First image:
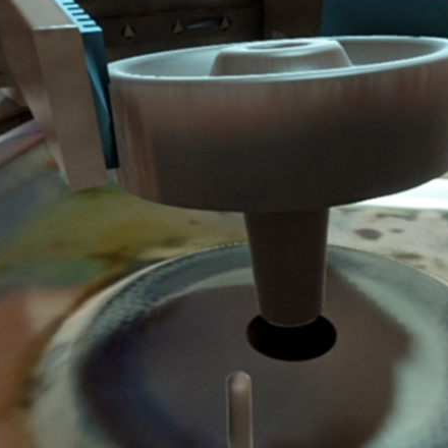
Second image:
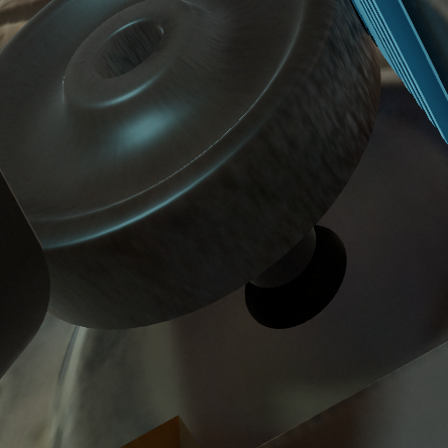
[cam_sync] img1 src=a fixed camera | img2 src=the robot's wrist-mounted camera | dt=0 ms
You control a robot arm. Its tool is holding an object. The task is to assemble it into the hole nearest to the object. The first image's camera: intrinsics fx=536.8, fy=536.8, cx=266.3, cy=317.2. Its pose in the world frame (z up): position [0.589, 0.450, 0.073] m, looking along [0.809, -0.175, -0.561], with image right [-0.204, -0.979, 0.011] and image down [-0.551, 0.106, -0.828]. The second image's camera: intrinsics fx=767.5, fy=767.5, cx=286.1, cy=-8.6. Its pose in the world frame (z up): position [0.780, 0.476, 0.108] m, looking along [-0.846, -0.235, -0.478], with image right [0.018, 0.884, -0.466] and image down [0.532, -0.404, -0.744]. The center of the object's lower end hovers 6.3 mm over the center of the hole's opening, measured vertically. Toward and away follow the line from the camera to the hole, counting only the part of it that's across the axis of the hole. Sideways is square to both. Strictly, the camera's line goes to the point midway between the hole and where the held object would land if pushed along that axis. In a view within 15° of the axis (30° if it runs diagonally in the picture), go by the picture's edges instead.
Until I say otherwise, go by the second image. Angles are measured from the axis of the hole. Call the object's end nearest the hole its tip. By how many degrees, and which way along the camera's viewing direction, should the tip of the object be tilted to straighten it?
5° toward the camera

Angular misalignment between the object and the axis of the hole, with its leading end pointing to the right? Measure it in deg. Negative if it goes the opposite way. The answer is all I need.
-1

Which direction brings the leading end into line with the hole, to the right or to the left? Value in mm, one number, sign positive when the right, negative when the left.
0

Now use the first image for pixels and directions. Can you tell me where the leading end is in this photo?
[291, 311]

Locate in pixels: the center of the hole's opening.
[291, 332]

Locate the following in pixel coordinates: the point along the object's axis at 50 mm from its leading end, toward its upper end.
[280, 68]

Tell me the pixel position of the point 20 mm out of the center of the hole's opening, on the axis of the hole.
[294, 256]

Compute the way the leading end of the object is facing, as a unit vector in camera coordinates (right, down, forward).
[0.06, 0.86, 0.51]

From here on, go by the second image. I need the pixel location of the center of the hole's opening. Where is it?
[294, 274]

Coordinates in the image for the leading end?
[280, 252]

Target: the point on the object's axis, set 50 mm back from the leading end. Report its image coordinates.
[138, 65]

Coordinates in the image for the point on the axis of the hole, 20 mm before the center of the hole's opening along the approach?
[241, 208]

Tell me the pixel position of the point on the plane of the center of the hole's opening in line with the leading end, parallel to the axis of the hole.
[296, 272]

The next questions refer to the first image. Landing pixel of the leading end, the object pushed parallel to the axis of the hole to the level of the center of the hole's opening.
[290, 333]

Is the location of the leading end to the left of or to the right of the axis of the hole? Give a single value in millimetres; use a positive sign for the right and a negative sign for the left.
0

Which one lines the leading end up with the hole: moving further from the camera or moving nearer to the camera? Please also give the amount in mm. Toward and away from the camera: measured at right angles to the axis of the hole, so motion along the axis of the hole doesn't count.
0 mm

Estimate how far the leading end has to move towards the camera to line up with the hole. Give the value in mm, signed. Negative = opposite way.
0
